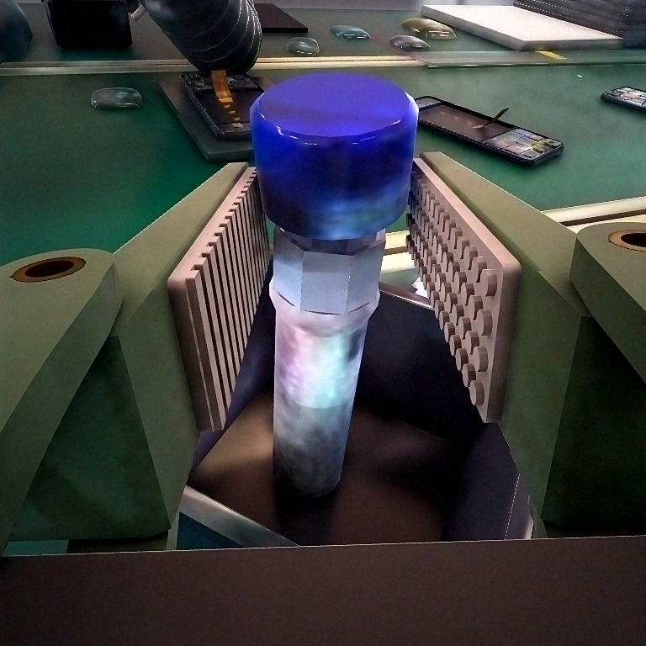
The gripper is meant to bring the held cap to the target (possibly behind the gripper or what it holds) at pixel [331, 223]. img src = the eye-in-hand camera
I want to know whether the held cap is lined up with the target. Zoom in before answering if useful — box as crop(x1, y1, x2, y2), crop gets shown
crop(210, 0, 490, 280)
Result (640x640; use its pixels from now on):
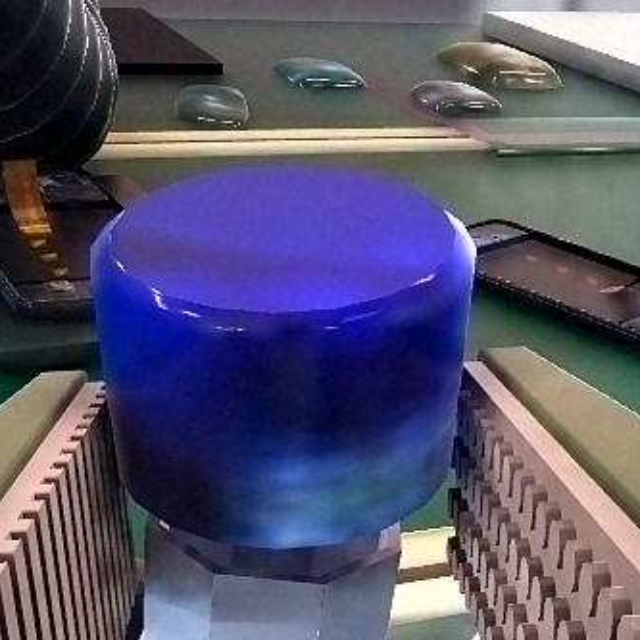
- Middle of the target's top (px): x=276, y=511
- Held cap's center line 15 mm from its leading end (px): x=282, y=303
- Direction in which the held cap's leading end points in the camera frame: [0.02, 0.69, 0.73]
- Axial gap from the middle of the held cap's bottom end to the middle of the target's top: 8.9 mm
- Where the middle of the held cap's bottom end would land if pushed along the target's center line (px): x=275, y=522
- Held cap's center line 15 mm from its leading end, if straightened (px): x=297, y=297
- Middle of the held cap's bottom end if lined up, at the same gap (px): x=284, y=435
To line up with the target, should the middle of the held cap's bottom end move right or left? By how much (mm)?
0.0 mm
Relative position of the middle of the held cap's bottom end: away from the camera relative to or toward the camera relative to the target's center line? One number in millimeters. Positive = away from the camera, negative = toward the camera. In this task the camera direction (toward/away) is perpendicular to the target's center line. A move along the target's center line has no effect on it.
-2.2
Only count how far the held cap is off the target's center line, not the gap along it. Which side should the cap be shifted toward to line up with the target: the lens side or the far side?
the far side
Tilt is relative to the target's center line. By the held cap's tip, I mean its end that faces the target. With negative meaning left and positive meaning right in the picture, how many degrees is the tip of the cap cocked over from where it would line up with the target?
5°
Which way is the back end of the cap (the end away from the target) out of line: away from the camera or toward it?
Toward it
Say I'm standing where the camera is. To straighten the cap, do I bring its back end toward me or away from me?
Away
